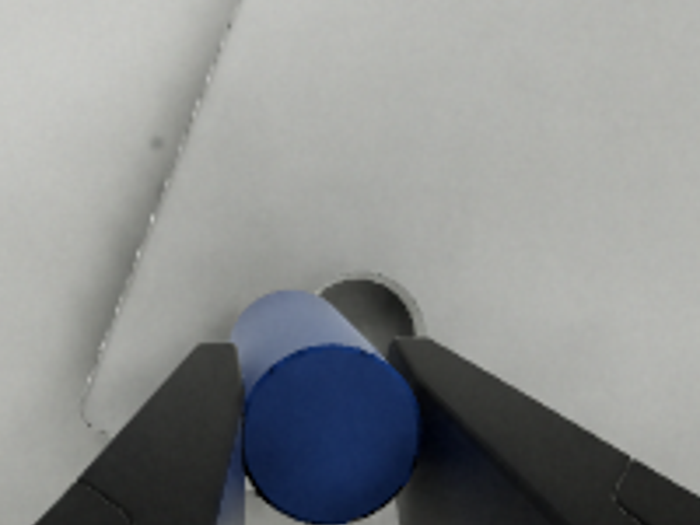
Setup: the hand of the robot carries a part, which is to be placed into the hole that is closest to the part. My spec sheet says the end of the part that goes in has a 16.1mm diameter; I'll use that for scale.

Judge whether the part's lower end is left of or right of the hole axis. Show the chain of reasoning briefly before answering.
Leading end at (289, 350), hole at (361, 336)
Gap along the axis ≈ 3.2 mm
Pushed straight in, it lands at (290, 350)
Its miss has a component of 71.1 px left
Scale that way ≈ 7.57 px/mm
Offset = 71.1 / 7.57 = 9.4 mm
So: left
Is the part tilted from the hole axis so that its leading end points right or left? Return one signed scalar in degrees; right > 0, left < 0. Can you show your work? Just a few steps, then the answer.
Leading end at (289, 350)
30 mm back along its center line: (313, 393)
If it were straight, that would be at (283, 352)
The difference has a component of 30.0 px right
At about 9.76 px/mm, that's 30.0 / 9.76 = 3.1 mm
Its back end leans asin(3.1 / 30) = 6° that way, so its leading end points left
So: -6
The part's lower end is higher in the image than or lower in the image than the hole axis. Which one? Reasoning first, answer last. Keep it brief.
Leading end at (289, 350), hole at (361, 336)
Gap along the axis ≈ 3.2 mm
Pushed straight in, it lands at (290, 350)
Its miss has a component of 14.2 px down in the image
Scale that way ≈ 7.59 px/mm
Offset = 14.2 / 7.59 = 1.9 mm
So: lower
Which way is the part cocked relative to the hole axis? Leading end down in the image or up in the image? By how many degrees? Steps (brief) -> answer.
Leading end at (289, 350)
30 mm back along its center line: (313, 393)
If it were straight, that would be at (283, 352)
The difference has a component of 41.2 px down in the image
At about 9.78 px/mm, that's 41.2 / 9.78 = 4.2 mm
Its back end leans asin(4.2 / 30) = 8° that way, so its leading end points up in the image
So: up, 8 deg
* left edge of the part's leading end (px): (227, 351)
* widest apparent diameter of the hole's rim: 128 px
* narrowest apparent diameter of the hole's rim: 125 px
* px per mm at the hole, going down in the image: 7.6
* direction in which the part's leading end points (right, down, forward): [0.02, -0.15, 0.99]
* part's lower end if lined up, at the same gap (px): (362, 336)
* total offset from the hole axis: 9.6 mm
